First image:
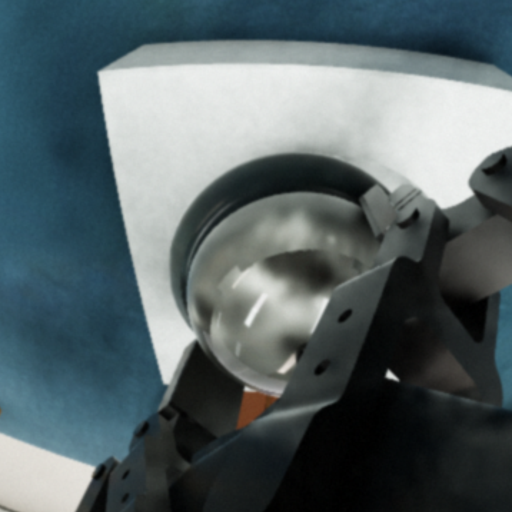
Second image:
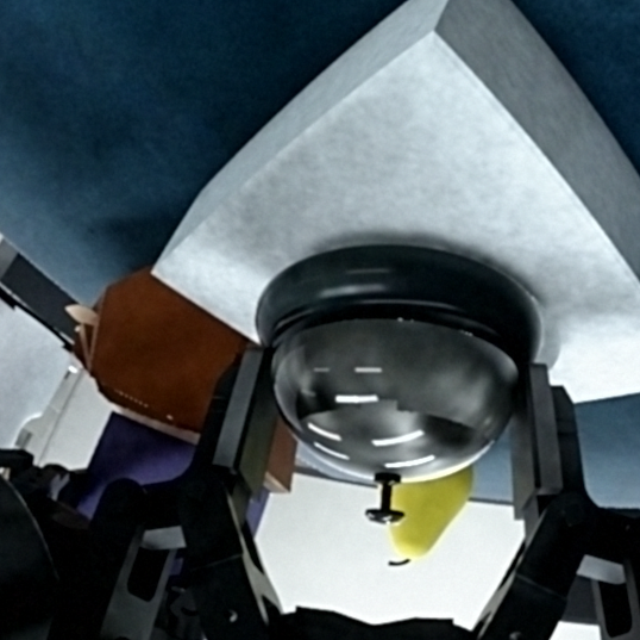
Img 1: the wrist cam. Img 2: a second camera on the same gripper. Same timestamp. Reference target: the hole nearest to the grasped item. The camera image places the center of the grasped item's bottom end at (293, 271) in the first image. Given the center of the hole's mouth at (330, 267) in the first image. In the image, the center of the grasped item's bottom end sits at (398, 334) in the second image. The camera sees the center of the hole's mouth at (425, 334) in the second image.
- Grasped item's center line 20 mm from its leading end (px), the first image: (299, 306)
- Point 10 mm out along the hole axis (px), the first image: (331, 285)
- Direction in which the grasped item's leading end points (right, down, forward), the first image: [-0.04, -0.56, 0.83]
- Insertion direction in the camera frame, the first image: [0.08, -0.67, 0.74]
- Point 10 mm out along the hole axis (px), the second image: (418, 363)
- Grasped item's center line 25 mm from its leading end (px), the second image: (392, 417)
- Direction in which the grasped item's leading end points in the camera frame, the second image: [0.07, -0.82, 0.57]
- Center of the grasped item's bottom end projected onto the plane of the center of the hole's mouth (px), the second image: (405, 311)
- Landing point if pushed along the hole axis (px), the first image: (294, 257)
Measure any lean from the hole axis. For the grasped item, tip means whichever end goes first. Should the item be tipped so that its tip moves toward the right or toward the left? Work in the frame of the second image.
Its tip should move toward the right.
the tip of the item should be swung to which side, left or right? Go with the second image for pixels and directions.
right
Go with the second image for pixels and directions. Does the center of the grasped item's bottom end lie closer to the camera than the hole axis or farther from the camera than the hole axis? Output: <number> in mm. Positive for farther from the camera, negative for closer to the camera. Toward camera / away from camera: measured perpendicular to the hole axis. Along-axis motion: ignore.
-10.5
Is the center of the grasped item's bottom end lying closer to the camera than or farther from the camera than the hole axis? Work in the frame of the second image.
Closer
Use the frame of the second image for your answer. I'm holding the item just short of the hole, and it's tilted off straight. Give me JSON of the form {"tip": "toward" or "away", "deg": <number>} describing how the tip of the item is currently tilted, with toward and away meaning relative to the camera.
{"tip": "away", "deg": 2.0}
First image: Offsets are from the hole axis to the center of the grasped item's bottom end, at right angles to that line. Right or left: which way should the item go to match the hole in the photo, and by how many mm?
Right, 12.4 mm
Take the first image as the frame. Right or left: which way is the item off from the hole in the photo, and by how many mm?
Left, 12.4 mm
